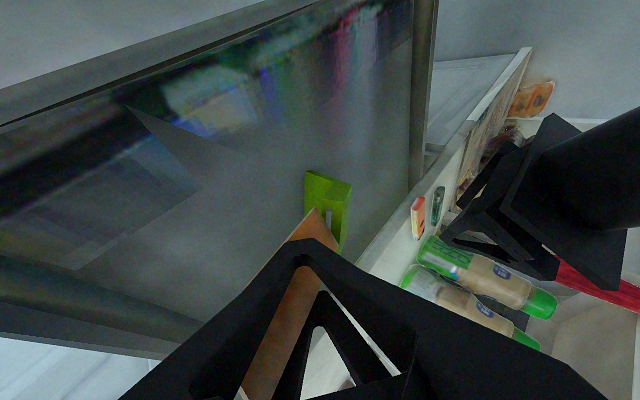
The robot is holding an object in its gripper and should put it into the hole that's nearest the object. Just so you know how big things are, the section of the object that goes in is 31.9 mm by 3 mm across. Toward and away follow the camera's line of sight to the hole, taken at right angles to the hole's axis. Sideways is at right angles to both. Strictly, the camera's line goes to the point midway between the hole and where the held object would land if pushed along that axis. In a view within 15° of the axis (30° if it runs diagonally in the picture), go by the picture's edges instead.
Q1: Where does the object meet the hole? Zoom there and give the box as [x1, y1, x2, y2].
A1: [250, 170, 410, 330]
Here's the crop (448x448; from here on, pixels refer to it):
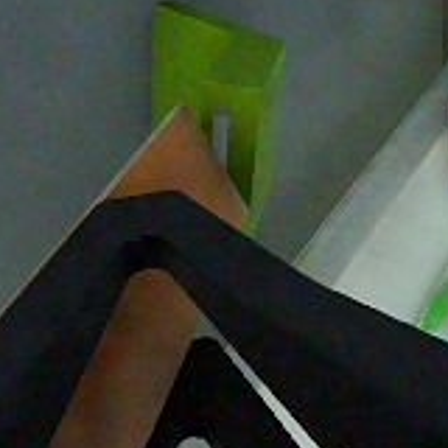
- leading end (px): (213,159)
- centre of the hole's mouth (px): (217,172)
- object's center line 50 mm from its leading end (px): (117,313)
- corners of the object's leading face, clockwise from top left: (175,106), (185,102), (249,209), (239,212)
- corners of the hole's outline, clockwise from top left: (213,114), (228,117), (222,224), (208,221)
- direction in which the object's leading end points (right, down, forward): [0.34, -0.39, 0.85]
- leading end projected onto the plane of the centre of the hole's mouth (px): (215,154)
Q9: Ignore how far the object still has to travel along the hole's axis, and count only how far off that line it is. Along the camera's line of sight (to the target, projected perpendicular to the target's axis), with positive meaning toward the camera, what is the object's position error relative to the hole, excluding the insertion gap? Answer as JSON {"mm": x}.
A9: {"mm": 4.5}
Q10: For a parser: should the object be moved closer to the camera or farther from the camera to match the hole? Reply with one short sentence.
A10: It should be moved farther from the camera.
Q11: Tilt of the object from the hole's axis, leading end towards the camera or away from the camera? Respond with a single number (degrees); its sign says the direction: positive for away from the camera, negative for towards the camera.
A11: 0
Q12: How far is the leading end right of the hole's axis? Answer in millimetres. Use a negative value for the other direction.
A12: -2.5
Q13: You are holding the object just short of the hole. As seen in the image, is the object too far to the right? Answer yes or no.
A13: No
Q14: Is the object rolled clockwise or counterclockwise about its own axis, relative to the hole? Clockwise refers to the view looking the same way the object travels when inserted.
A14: counterclockwise
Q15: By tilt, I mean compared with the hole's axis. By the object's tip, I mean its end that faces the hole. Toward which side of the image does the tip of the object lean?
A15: Right
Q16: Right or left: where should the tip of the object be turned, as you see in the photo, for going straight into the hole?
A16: left
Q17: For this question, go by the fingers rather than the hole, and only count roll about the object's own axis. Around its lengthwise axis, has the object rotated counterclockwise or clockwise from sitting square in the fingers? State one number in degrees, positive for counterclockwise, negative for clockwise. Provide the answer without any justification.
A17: 27
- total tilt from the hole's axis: 2°
